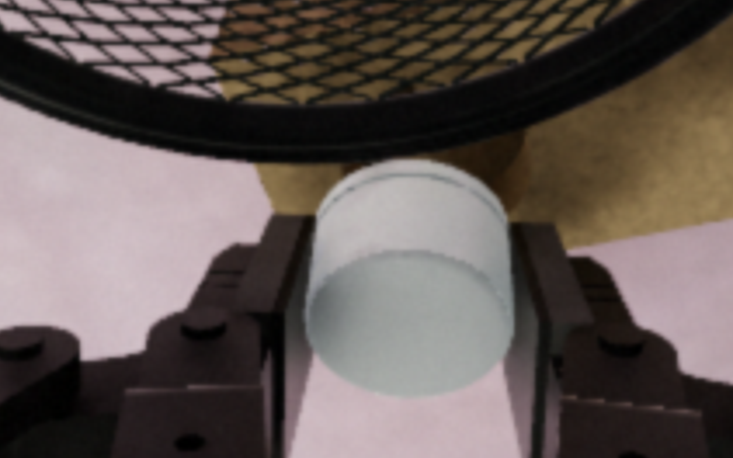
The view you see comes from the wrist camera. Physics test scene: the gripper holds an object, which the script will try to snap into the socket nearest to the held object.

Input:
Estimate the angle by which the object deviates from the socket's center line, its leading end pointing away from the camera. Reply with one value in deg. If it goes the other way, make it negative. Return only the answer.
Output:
-2

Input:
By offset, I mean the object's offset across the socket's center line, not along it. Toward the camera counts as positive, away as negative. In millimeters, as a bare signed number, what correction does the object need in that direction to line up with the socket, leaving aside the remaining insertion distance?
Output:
5.7

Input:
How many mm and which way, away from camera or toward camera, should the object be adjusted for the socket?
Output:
5.7 mm toward the camera.

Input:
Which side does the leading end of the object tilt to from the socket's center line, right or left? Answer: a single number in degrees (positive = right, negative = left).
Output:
0
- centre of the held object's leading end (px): (411, 236)
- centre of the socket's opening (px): (436, 165)
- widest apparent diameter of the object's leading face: 195 px
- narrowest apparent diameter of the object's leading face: 147 px
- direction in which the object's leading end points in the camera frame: [0.03, -0.55, 0.84]
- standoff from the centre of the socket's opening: 10.6 mm
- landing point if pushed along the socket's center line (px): (413, 193)
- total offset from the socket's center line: 6.8 mm
